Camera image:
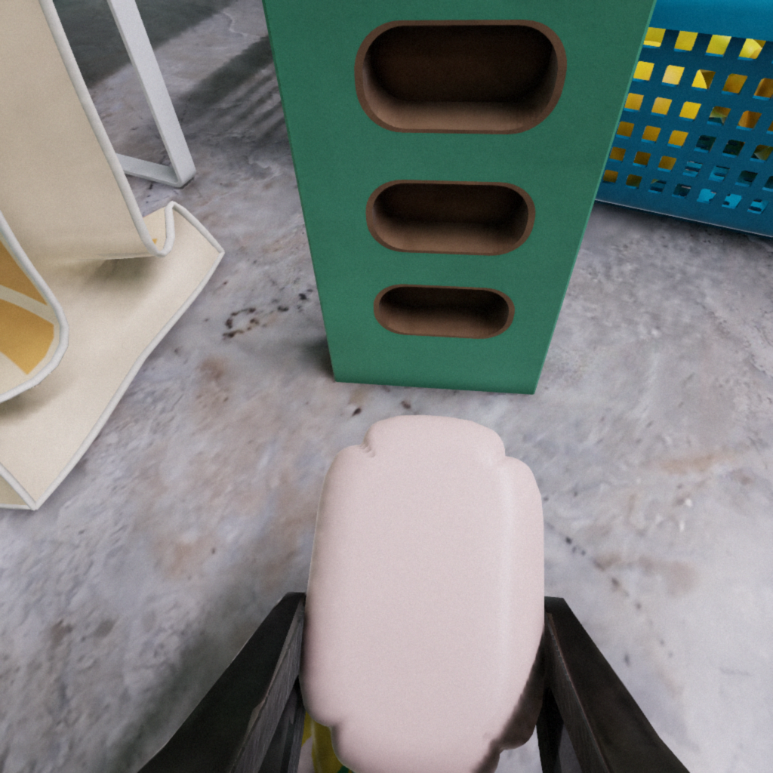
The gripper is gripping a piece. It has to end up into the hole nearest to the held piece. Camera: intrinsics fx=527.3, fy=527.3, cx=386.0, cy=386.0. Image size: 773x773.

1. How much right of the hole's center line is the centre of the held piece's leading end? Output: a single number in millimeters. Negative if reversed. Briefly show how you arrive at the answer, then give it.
Leading end at (433,419), hole at (448,219)
Gap along the axis ≈ 65.5 mm
Pushed straight in, it lands at (447,220)
Its miss has a component of 1.3 px left
Scale that way ≈ 3.66 px/mm
Offset = 1.3 / 3.66 = 0.4 mm
Answer: -0.4

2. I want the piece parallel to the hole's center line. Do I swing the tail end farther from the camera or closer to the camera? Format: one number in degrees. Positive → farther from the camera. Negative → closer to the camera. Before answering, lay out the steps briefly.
If it were straight, the piece would be seen about 56° from end-on
It's seen about 74° from end-on
Its tail end leans 74 - 56 = 18° farther from the camera, so its leading end points closer to the camera
Answer: -18
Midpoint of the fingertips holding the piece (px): (422,613)
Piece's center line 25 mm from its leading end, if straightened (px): (425,539)
